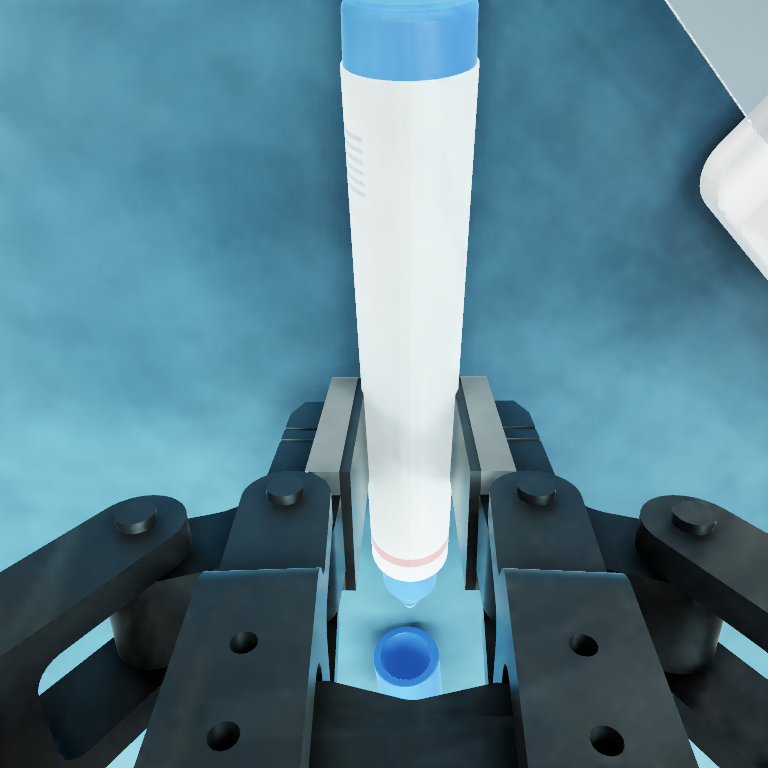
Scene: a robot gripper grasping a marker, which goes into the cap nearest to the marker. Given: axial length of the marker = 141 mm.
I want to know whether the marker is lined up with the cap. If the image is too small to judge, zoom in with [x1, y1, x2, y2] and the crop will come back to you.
[330, 470, 550, 690]
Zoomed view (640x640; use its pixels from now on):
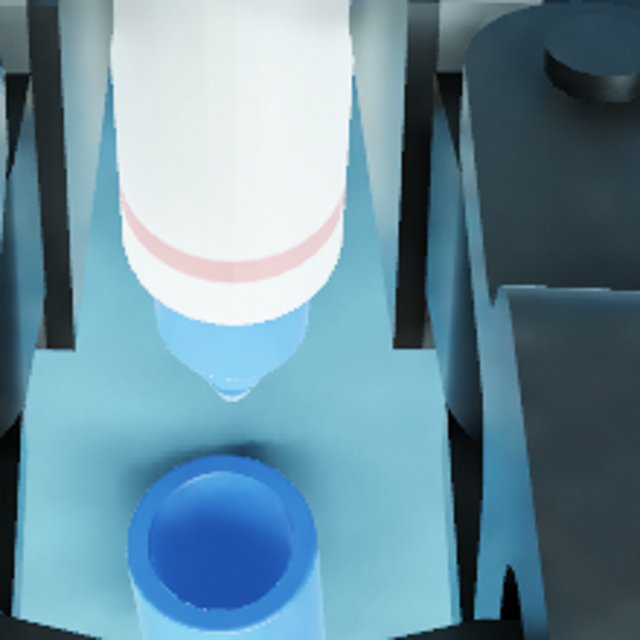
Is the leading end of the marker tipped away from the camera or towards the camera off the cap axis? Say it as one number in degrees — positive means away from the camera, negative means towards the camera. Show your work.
If it were straight, the marker would be seen about 34° from end-on
It's seen about 30° from end-on
Its rear end leans 34 - 30 = 4° towards the camera, so its leading end points away from the camera
So: 4
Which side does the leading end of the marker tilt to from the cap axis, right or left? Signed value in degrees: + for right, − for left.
-4
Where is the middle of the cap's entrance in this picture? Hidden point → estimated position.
[221, 539]
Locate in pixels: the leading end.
[232, 393]
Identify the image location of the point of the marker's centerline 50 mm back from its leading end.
[232, 34]
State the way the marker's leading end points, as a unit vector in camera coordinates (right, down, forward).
[0.03, 0.75, 0.66]
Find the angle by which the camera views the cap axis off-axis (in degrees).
31°
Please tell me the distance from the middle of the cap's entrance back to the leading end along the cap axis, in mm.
23.9 mm
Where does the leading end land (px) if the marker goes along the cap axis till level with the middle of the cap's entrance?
[250, 537]
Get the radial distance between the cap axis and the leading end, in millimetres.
2.9 mm
